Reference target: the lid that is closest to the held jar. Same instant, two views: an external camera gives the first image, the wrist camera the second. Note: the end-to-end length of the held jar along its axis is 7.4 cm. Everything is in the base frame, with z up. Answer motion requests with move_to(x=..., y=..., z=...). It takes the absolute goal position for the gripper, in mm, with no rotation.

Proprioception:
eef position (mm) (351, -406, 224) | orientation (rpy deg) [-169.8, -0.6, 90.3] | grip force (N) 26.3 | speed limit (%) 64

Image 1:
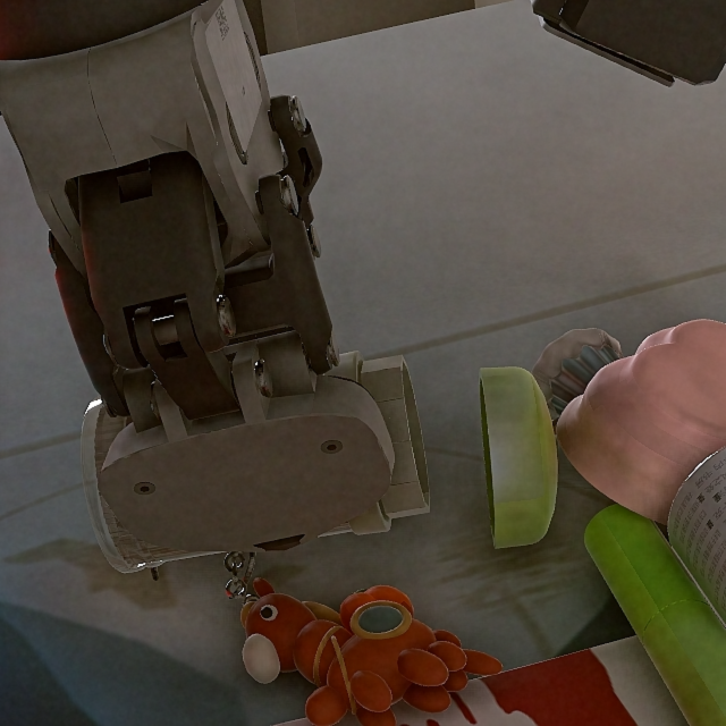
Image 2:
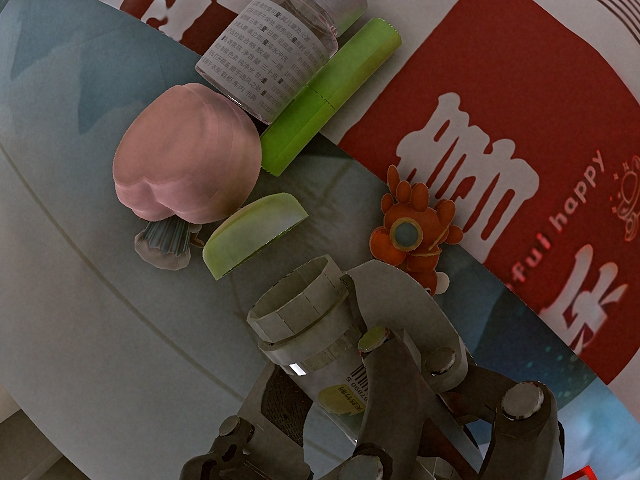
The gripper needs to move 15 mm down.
move_to(x=351, y=-406, z=209)
